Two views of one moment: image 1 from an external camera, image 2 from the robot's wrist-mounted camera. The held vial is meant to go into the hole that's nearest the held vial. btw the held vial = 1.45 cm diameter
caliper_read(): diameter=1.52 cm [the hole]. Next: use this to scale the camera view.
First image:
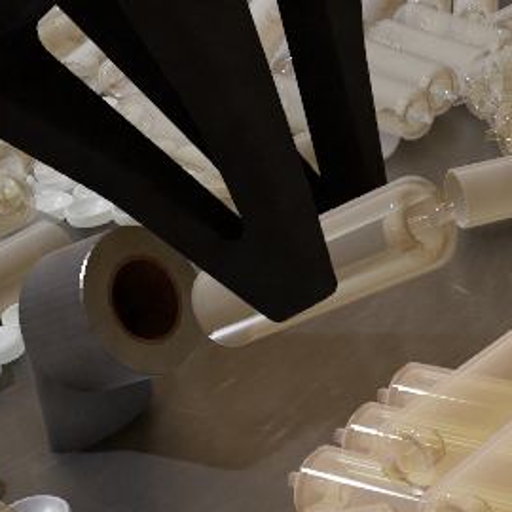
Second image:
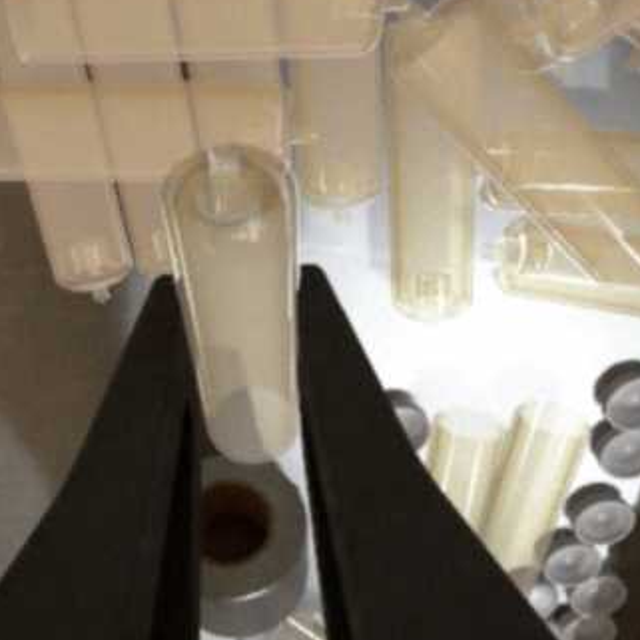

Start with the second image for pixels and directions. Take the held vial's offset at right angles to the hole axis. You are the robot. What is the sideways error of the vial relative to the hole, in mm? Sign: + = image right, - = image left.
+6.8 mm
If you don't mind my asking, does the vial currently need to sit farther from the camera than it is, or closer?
closer
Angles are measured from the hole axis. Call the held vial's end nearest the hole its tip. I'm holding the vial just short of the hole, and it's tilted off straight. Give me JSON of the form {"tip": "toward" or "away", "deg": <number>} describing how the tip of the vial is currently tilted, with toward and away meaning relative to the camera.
{"tip": "away", "deg": 4.2}
